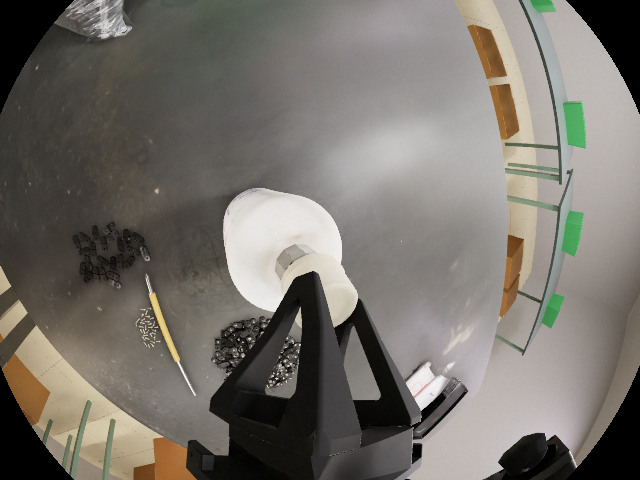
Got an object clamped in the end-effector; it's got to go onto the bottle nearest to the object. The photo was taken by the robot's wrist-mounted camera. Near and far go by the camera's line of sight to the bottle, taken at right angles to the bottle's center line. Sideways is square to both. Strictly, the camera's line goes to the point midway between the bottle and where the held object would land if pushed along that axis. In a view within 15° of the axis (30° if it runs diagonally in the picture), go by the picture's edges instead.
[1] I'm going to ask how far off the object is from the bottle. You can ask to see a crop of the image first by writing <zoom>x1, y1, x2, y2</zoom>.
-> <zoom>260, 200, 370, 310</zoom>
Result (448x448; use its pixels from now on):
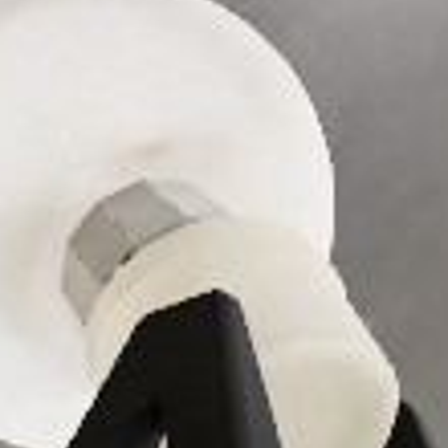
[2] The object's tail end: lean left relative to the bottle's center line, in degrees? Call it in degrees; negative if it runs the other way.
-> 11
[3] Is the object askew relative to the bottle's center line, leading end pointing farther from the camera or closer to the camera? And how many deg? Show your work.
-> Leading end at (212, 328)
10 mm back along its center line: (235, 372)
If it were straight, that would be at (239, 357)
The difference has a component of 9.3 px farther from the camera
At about 5.78 px/mm, that's 9.3 / 5.78 = 1.6 mm
Its tail end leans asin(1.6 / 10) = 9° that way, so its leading end points closer to the camera
Final answer: 9° closer
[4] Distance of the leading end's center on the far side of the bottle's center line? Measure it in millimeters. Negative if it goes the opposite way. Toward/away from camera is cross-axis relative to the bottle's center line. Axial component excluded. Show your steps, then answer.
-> Leading end at (212, 328), bottle at (195, 316)
Gap along the axis ≈ 5.9 mm
Pushed straight on, it lands at (197, 313)
Its miss has a component of 0.5 px closer to the camera
Scale that way ≈ 5.53 px/mm
Offset = 0.5 / 5.53 = 0.1 mm
Final answer: -0.1
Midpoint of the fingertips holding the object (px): (290, 364)
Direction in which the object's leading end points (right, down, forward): [-0.35, -0.49, 0.80]
